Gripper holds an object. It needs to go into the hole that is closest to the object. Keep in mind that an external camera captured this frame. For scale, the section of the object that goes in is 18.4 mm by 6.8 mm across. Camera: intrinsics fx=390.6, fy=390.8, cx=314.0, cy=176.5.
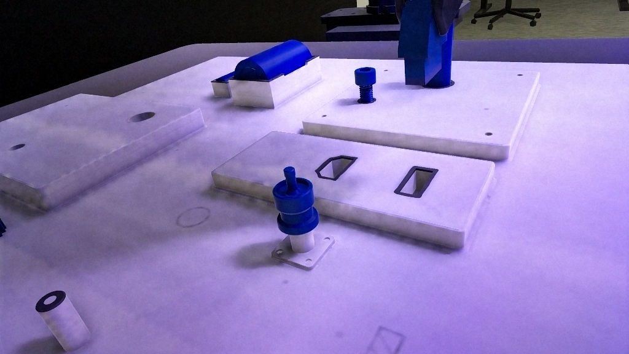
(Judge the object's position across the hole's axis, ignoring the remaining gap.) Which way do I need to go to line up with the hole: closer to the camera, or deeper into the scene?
Closer to the camera.
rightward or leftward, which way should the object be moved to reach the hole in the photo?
leftward
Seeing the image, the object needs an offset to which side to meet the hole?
The left
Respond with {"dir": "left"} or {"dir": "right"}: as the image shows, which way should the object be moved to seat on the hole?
{"dir": "left"}
